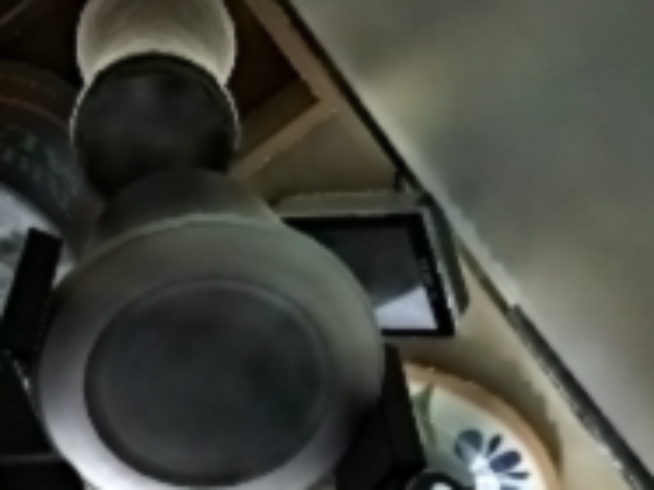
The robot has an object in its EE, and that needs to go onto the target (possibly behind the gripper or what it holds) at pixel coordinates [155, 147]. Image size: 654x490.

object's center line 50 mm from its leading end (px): [204, 359]
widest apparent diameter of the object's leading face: 200 px
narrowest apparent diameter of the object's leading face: 182 px
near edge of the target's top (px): [151, 67]
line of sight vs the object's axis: 22.4°
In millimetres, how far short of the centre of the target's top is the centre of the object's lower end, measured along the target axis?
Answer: Can't tell exactly at this size: about 30 to 57 mm. A closer look would settle it.
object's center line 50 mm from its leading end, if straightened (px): [195, 368]
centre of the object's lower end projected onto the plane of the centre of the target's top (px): [182, 212]
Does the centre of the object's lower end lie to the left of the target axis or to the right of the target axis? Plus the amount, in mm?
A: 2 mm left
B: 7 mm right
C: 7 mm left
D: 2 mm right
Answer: B
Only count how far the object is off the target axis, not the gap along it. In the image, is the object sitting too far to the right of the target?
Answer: Yes
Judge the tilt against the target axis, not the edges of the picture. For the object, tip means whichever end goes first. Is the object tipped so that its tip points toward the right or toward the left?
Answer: Its tip points toward the left.
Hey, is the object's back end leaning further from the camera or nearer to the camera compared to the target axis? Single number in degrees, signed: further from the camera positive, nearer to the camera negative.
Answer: -2.0
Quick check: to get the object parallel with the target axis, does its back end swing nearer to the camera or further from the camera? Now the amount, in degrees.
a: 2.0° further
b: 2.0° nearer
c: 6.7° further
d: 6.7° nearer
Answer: a
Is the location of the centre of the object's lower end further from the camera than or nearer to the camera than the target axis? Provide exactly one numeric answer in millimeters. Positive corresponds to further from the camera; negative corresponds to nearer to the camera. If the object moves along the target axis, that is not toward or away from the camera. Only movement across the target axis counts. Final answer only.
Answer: 19
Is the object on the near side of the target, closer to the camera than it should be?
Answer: No
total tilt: 2.9°
